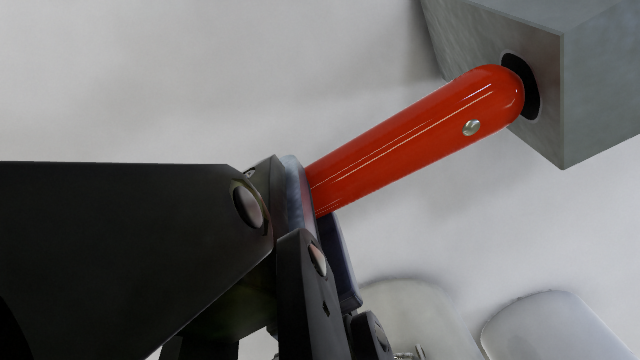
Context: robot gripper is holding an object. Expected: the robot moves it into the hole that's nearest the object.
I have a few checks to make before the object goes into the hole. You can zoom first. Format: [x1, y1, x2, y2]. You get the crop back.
[260, 0, 610, 350]
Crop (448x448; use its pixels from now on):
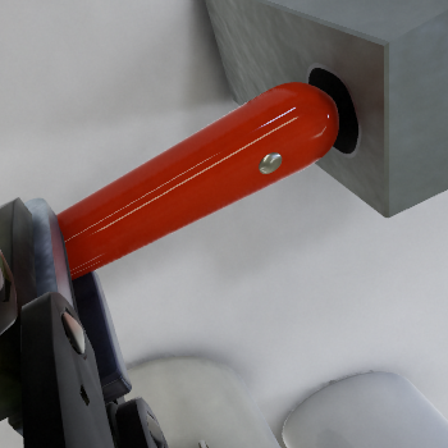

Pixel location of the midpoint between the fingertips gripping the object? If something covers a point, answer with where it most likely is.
[31, 253]

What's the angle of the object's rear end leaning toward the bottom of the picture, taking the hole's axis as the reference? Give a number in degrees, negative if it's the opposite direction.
-1

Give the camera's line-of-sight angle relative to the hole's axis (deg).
65°

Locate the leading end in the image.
[331, 107]

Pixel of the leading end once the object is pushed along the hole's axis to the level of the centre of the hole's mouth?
[336, 104]

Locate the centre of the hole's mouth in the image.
[332, 112]

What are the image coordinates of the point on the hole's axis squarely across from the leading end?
[327, 115]

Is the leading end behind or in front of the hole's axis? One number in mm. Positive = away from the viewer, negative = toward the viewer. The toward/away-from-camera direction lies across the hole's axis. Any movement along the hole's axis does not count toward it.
-3.0

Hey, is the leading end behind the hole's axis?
no

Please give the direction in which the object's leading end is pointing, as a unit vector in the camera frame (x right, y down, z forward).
[0.87, -0.46, -0.18]
